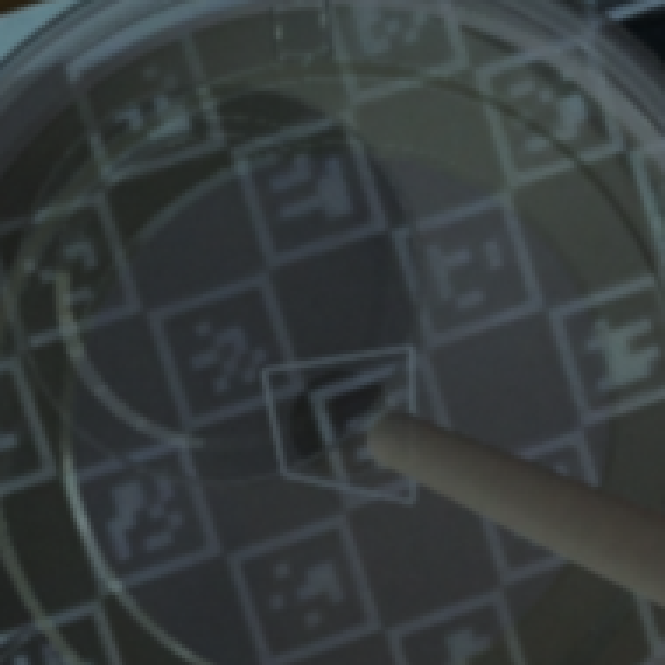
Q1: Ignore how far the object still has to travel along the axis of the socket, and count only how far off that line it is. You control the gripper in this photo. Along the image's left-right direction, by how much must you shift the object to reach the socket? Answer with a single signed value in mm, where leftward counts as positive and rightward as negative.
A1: +3.5 mm
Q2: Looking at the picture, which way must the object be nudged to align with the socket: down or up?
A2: Up
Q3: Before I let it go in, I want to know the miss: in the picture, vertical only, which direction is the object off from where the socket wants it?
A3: Down
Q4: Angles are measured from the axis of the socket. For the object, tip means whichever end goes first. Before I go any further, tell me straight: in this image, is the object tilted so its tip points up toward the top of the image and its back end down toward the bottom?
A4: No
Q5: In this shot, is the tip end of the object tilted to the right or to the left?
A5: It's tilted to the left.
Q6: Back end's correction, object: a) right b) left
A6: b
